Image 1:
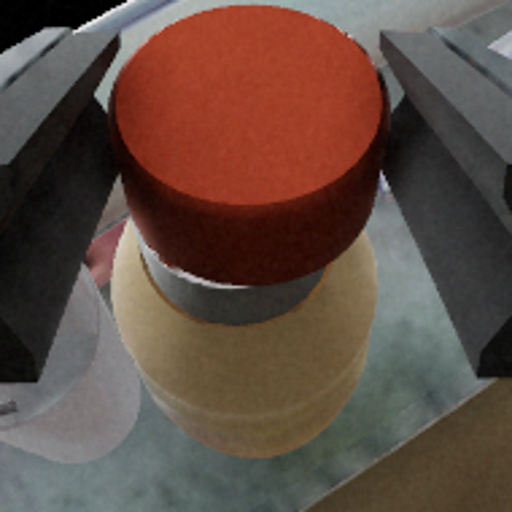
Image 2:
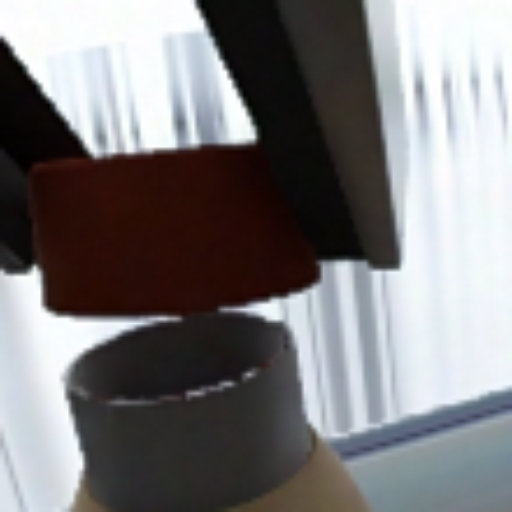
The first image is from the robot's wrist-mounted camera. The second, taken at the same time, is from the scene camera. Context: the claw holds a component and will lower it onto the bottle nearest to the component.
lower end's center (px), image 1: (250, 175)
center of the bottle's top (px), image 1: (232, 195)
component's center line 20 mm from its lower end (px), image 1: (248, 94)
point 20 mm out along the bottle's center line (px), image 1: (225, 138)
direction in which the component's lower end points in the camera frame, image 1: [0.00, 0.33, 0.94]
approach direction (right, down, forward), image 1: [0.01, 0.20, 0.98]
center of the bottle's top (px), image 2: (176, 352)
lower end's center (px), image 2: (181, 288)
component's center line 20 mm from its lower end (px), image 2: (168, 149)
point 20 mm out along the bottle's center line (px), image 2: (153, 223)
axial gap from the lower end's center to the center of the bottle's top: 10.5 mm
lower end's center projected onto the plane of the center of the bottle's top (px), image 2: (193, 356)
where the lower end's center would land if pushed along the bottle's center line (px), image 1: (252, 203)
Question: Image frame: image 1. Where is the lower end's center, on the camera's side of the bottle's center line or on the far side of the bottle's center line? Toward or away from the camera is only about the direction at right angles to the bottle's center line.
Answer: camera's side
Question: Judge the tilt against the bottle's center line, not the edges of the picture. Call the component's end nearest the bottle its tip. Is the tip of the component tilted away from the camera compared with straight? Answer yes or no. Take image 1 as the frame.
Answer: no
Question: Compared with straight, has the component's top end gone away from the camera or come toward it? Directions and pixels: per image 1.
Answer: Away
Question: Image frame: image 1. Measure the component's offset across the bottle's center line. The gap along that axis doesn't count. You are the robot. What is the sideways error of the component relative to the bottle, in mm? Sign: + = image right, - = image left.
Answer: +3.3 mm
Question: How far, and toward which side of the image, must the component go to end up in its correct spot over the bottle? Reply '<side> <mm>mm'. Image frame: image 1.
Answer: left 3.3mm
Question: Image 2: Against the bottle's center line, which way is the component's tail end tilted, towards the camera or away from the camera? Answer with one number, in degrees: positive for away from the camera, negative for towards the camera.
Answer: 7
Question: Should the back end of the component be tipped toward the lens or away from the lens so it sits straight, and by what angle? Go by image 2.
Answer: Toward the lens, 7°
